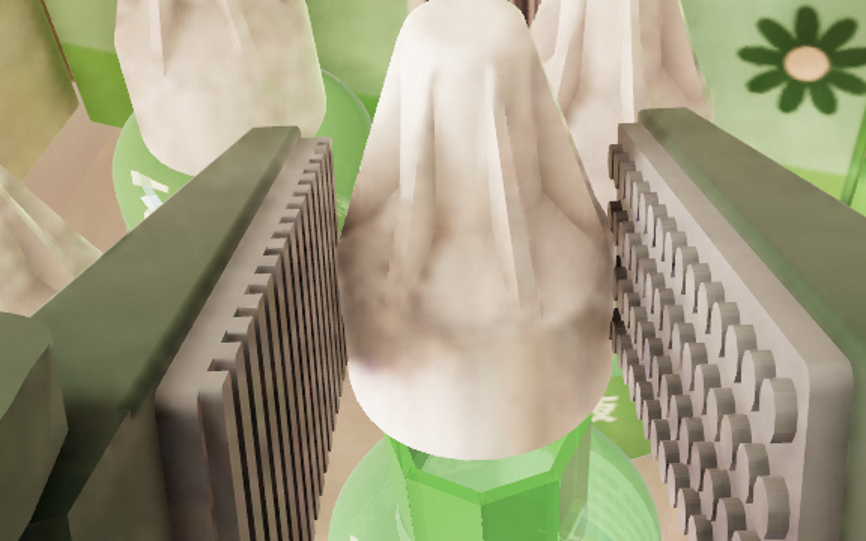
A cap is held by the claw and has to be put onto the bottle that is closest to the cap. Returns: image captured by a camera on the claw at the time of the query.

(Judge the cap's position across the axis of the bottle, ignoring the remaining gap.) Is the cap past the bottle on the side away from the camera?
Yes
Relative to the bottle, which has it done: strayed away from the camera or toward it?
away
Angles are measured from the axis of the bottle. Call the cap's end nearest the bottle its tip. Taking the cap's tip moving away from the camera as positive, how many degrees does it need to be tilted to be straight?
5°
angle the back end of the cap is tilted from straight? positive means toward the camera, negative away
-5°
